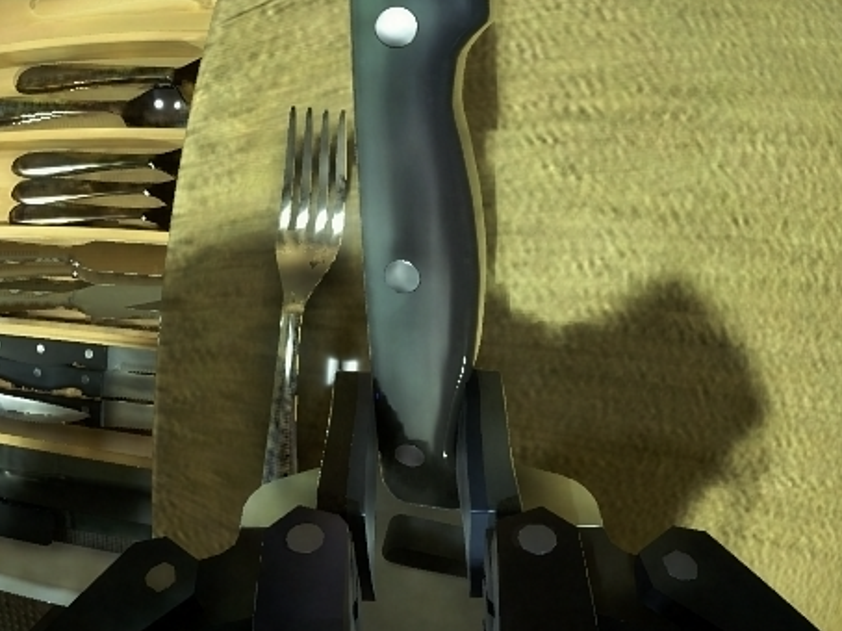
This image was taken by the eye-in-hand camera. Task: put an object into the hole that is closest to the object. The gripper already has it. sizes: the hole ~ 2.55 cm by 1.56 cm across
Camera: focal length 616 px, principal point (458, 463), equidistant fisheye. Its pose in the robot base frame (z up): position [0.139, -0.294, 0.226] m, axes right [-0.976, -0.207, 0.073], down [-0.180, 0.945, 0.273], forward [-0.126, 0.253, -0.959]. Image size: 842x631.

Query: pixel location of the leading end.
(434, 493)

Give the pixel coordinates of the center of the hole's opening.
(433, 545)

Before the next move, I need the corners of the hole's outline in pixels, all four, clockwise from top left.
(391, 511), (486, 531), (478, 581), (378, 560)

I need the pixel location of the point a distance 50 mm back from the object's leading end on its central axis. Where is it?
(430, 291)

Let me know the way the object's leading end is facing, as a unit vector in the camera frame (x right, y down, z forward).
[-0.01, 0.71, 0.70]

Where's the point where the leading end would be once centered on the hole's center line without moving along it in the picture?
(446, 486)

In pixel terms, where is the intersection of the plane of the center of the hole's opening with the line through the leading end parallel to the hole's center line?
(423, 553)

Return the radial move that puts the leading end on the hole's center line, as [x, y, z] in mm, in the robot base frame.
[-2.6, -1.6, -2.1]

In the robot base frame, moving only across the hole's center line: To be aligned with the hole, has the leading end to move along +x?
No

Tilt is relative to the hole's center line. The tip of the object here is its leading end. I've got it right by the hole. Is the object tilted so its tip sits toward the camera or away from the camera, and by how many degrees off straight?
Tip toward the camera, 4°

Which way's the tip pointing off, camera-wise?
Toward the camera.

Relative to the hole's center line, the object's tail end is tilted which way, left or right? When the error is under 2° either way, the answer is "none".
Left

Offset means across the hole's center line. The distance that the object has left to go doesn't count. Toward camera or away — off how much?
2.8 mm toward the camera.

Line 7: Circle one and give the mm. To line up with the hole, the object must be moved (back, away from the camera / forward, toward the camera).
Back, away from the camera, 2.8 mm

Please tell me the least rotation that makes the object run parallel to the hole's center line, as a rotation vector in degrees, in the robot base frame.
[-5, -5, -6]

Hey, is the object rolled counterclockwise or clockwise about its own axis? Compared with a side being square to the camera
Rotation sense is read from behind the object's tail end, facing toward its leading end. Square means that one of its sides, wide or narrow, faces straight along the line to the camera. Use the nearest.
Clockwise

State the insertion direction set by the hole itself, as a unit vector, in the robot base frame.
[-0.07, 0.83, -0.56]

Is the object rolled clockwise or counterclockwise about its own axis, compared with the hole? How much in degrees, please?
Clockwise, 2°

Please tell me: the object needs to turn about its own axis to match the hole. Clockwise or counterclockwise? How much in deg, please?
Counterclockwise, 2°
